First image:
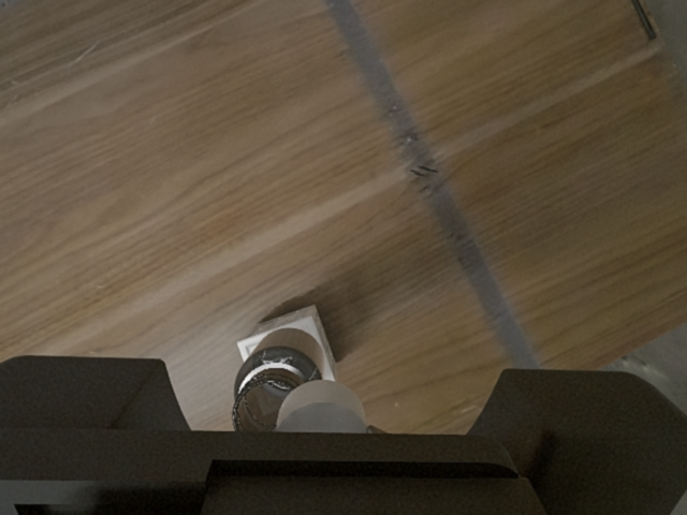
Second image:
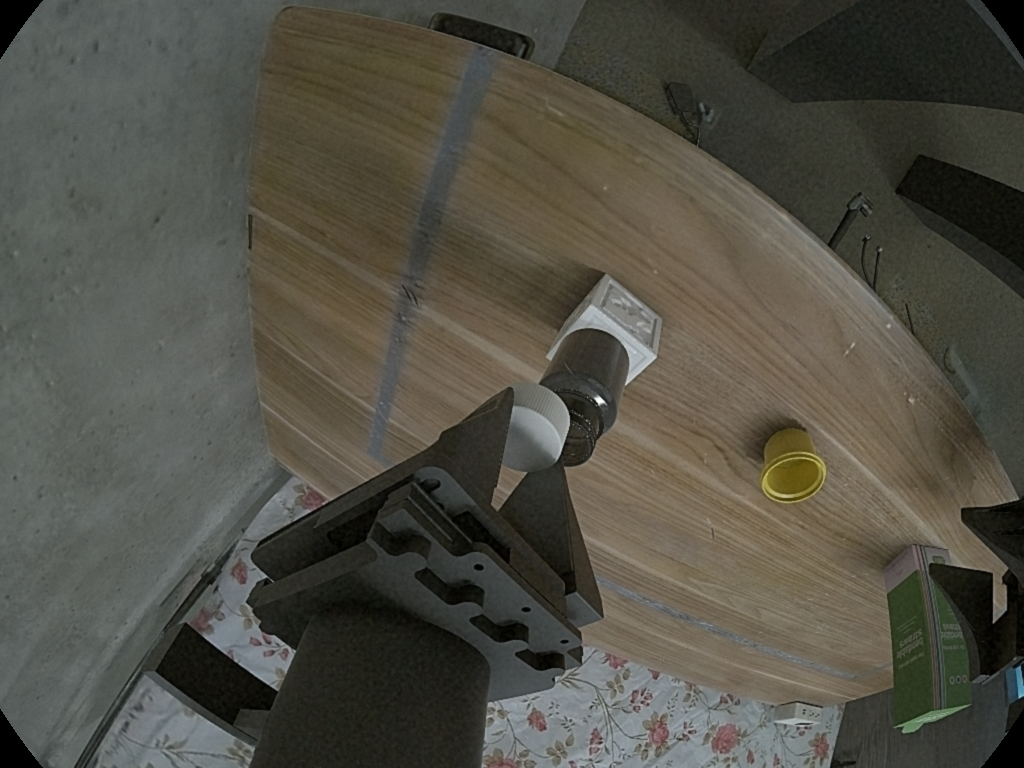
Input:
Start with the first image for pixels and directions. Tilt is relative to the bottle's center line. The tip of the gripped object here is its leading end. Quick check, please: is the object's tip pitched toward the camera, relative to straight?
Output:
Yes
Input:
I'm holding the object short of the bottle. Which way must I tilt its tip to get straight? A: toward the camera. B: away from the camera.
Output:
B
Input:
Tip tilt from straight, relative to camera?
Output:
5.3° toward the camera.
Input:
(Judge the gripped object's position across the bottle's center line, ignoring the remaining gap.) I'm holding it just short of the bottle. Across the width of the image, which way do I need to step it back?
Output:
To the left.
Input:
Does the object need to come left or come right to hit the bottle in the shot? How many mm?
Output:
Left, 22 mm
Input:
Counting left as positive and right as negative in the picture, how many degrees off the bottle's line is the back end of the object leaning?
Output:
-1.9°
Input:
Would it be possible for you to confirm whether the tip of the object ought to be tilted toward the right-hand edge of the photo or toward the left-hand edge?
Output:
It ought to be tilted toward the right-hand edge.
